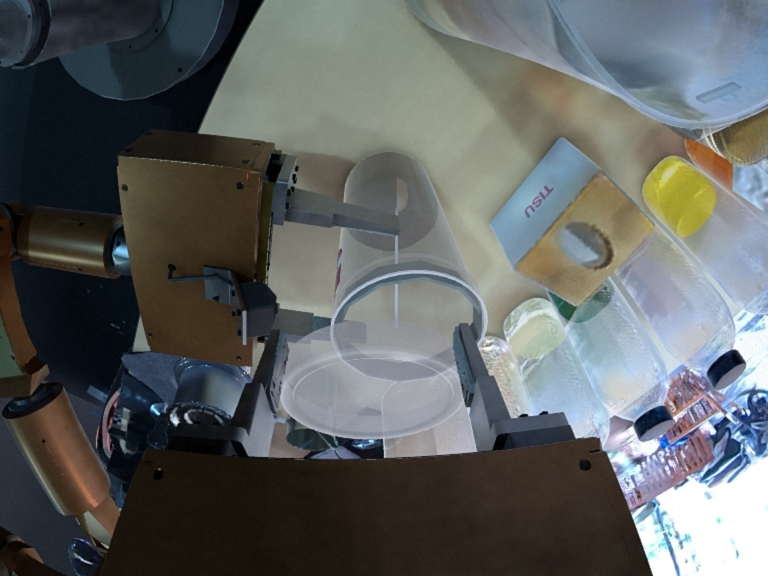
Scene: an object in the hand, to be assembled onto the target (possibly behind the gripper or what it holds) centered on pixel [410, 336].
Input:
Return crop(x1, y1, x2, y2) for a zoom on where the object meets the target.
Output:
crop(170, 210, 520, 560)
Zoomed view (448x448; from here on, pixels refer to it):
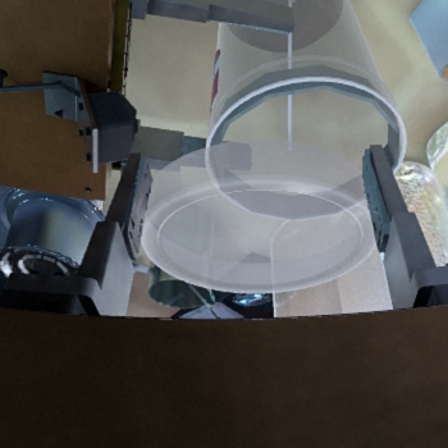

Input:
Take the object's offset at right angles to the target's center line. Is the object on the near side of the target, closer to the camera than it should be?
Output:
Yes

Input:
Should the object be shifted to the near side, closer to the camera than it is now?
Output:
No

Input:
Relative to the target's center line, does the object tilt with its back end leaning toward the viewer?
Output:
no

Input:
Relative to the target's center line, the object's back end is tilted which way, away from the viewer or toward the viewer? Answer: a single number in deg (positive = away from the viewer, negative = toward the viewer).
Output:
5

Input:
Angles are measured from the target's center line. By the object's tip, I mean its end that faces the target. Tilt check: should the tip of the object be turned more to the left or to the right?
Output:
left

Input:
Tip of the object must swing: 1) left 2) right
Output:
1
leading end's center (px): (259,213)
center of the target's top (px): (307,161)
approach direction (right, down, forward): [-0.06, -0.64, 0.76]
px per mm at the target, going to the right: 2.2
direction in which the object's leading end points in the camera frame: [-0.04, -0.71, 0.70]
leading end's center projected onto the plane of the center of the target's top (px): (256,164)
